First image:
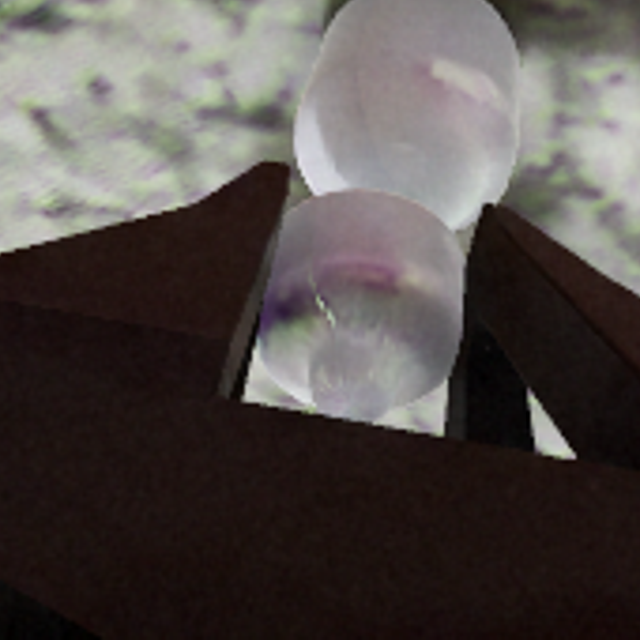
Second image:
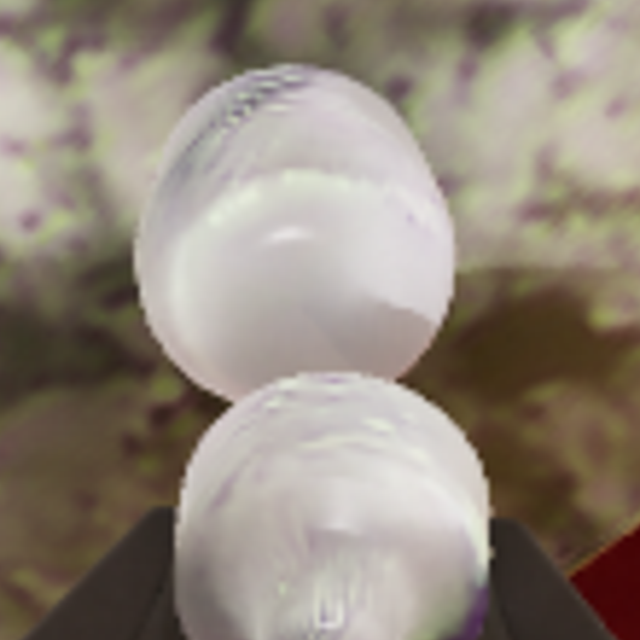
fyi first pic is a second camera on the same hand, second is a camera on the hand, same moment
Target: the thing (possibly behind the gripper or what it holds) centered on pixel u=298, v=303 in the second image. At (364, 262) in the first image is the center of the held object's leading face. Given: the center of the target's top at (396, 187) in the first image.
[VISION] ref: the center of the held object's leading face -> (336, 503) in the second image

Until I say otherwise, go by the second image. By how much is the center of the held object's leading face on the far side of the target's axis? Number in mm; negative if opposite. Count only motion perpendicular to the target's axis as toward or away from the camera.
7
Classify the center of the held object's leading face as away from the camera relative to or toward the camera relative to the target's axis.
away
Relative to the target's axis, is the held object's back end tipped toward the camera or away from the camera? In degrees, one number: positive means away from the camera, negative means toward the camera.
-0.6
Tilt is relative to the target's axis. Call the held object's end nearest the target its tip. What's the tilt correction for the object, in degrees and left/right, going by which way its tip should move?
4.6° left
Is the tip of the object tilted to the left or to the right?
The tip is tilted to the right.
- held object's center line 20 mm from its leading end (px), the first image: (352, 398)
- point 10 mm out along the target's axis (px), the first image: (386, 239)
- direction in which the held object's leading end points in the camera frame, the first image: [0.02, -0.57, 0.82]
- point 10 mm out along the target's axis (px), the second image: (301, 350)
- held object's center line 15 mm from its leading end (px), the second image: (328, 613)
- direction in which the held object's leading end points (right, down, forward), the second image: [0.01, -0.25, 0.97]
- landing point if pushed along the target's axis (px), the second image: (323, 375)
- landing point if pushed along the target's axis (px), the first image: (390, 141)
